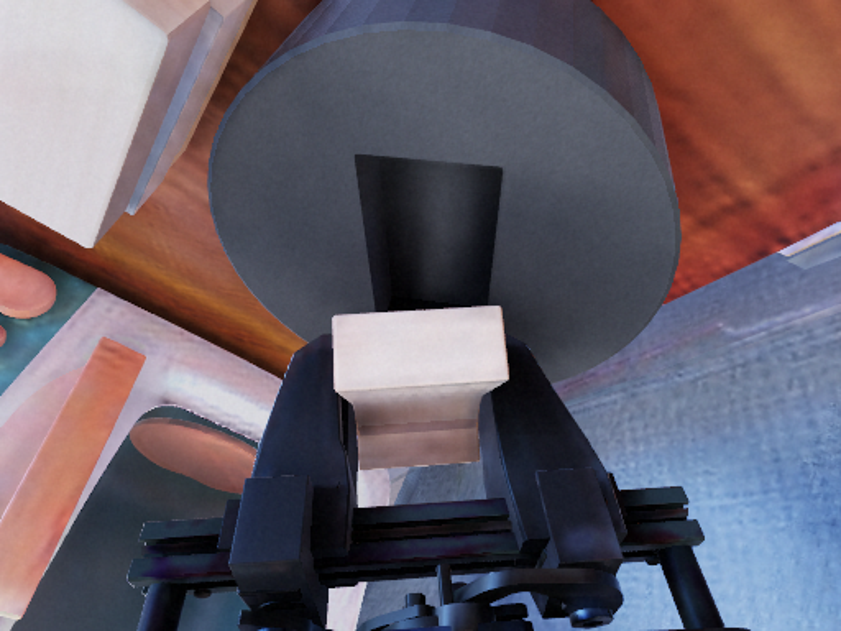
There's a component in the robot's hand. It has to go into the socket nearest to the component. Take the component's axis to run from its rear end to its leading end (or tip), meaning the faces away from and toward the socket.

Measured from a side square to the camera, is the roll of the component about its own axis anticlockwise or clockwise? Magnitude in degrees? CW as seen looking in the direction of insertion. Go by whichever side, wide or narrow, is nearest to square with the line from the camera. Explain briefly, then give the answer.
Across its leading end, its midline runs from x=349, y=346 to x=477, y=338
Square to the camera, that would run from x=349, y=346 to x=477, y=337
So it's rolled about 2° clockwise
Final answer: 2 deg clockwise

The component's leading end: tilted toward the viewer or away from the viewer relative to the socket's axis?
Toward

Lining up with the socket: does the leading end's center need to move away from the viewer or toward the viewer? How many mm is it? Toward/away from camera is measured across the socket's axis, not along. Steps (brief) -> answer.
Leading end at x=413, y=342, socket at x=428, y=269
Gap along the axis ≈ 18.8 mm
Pushed straight in, it lands at x=428, y=284
Its miss has a component of 14.4 px away from the viewer
Scale that way ≈ 2.78 px/mm
Offset = 14.4 / 2.78 = 5.2 mm
Final answer: 5.2 mm toward

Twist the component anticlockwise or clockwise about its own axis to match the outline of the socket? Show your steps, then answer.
Across its leading end, its midline runs from x=349, y=346 to x=477, y=338
Matched to the socket, that would run from x=350, y=347 to x=478, y=336
So it's rolled about 5° clockwise
Final answer: Anticlockwise

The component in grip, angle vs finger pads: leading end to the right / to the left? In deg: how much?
1 deg left

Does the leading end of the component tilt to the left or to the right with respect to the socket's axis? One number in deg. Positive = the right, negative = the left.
-18

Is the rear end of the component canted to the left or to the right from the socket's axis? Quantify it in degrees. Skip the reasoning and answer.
18 deg right

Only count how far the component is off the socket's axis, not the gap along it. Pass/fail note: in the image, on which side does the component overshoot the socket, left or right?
Right

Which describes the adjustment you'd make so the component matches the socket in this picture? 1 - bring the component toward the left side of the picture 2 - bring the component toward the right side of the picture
1
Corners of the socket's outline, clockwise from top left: x=353, y=153, x=503, y=167, x=482, y=352, x=378, y=337
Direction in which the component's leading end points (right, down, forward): [-0.07, -0.97, 0.24]
